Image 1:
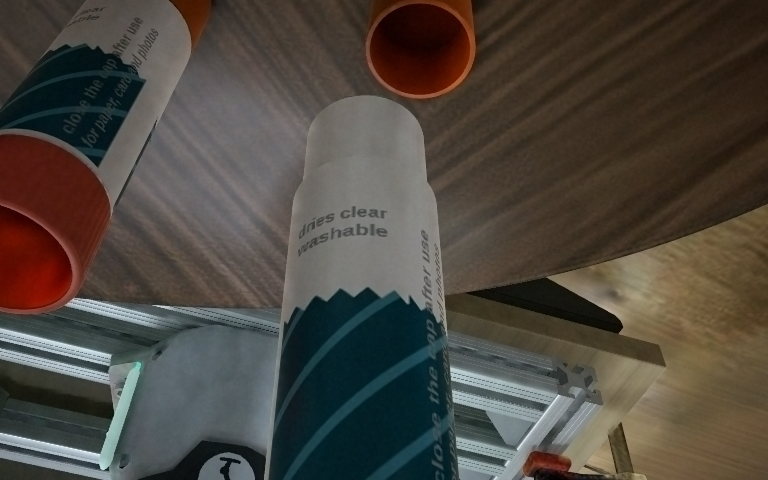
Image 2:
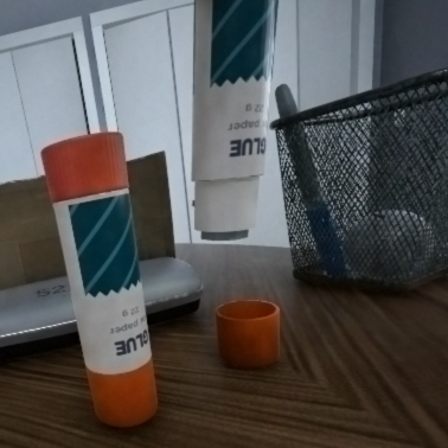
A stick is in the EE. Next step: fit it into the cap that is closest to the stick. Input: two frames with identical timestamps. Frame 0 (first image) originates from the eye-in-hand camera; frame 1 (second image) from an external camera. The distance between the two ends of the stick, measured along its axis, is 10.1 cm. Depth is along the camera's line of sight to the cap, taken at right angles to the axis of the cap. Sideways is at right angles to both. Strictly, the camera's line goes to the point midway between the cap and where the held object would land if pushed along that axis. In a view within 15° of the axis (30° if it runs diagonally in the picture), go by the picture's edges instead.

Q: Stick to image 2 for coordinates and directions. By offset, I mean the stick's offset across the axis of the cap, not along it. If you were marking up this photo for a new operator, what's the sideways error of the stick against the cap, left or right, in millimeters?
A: Left, 7.4 mm

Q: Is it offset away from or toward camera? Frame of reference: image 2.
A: Toward

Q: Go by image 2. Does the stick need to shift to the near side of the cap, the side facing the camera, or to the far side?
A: far

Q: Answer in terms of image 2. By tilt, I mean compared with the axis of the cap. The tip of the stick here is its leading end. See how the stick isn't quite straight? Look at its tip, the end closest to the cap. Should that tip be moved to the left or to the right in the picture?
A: Right
